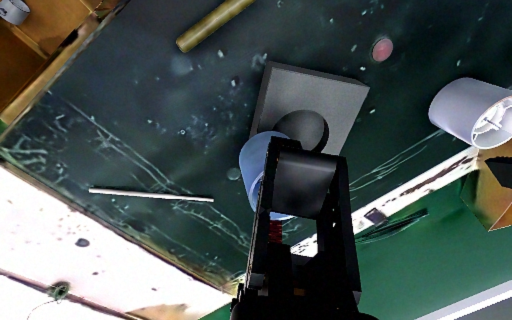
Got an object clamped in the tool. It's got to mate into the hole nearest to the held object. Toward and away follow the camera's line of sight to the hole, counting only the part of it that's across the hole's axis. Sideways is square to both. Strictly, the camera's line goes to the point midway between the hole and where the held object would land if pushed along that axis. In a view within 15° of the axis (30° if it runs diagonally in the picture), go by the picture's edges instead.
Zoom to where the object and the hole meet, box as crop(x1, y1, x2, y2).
crop(170, 10, 390, 230)
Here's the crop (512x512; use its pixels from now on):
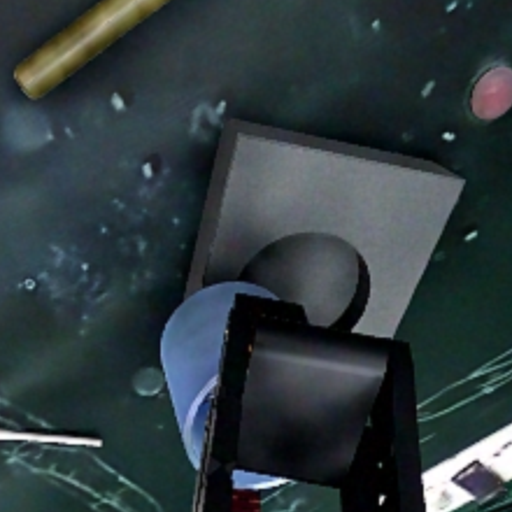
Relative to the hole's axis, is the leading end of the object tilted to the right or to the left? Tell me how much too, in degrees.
6° left
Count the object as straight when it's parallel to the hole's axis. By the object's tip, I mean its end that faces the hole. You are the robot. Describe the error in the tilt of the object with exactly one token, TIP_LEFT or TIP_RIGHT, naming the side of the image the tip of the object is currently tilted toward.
TIP_LEFT
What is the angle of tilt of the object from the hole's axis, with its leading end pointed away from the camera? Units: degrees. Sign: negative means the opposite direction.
1
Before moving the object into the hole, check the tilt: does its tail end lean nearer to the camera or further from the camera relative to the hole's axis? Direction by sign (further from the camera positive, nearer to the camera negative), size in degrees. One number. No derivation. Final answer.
-1
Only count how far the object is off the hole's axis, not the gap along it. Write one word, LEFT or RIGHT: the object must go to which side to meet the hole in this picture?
RIGHT
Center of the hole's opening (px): x=301, y=299
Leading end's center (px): x=227, y=344
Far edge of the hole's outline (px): x=321, y=351
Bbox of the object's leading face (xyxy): [160, 281, 291, 400]
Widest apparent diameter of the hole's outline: 145 px
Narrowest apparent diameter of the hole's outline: 119 px
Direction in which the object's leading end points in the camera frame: [-0.21, -0.49, 0.85]
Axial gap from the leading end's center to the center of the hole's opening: 12 mm
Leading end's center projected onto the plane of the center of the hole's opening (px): x=222, y=329
